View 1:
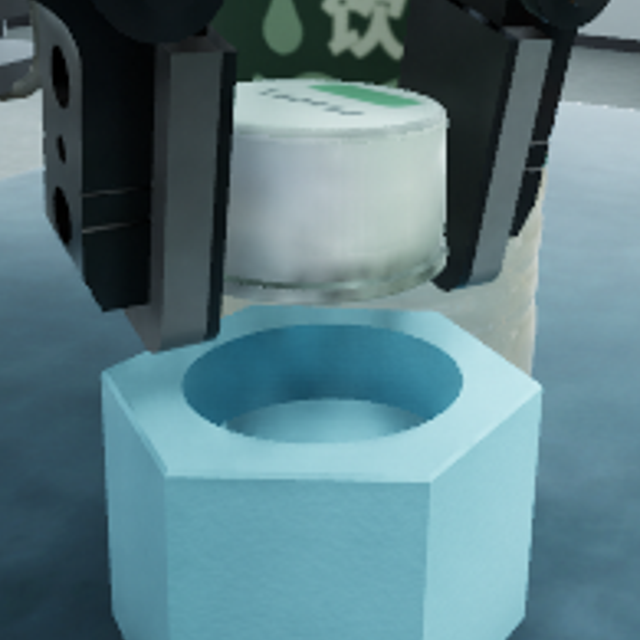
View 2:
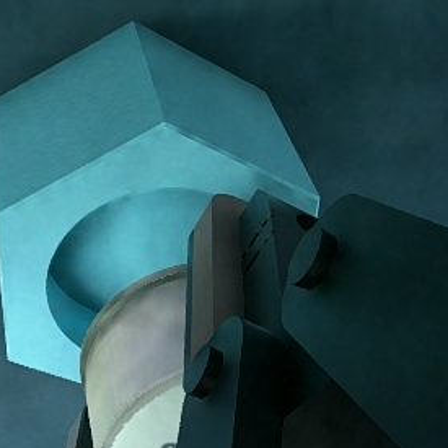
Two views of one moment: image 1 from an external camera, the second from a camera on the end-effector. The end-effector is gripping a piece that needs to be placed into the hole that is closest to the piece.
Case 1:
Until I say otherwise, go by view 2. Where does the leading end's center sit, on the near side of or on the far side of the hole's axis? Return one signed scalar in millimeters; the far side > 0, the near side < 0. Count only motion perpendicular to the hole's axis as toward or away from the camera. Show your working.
View 2: leading end at [196, 352], hole at [160, 283]
View 1: leading end at [314, 256], hole at [326, 376]
Let g be the gap along the axis, d the offset away from view 2's camera, and s the offset to the right in view 2
s ≈ 2.7 mm
In view 2 it looks 11.1 mm out along the axis: 0.63 g + 0.77 d - 0.01 s = 11.1
In view 1 it looks 15.2 mm out along the axis: 0.9 g + 0.39 d + 0.17 s = 15.2
Solving: g = 15.7 mm, d = 1.6 mm
So: 1.6
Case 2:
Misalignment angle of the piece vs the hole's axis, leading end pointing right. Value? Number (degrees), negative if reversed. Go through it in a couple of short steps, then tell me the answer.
Leading end at [196, 352]
10 mm back along its center line: [209, 401]
If it were straight, that would be at [209, 402]
The difference has a component of 0.6 px right
At about 7.31 px/mm, that's 0.6 / 7.31 = 0.1 mm
Its tail end leans asin(0.1 / 10) = 1° that way, so its leading end points left
So: -1
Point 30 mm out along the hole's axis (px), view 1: [330, 152]
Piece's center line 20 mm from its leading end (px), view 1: [314, 102]
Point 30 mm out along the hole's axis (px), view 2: [193, 423]
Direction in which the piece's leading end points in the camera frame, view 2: [-0.20, -0.59, 0.78]
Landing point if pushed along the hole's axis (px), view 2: [178, 286]
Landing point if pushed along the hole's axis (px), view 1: [312, 368]
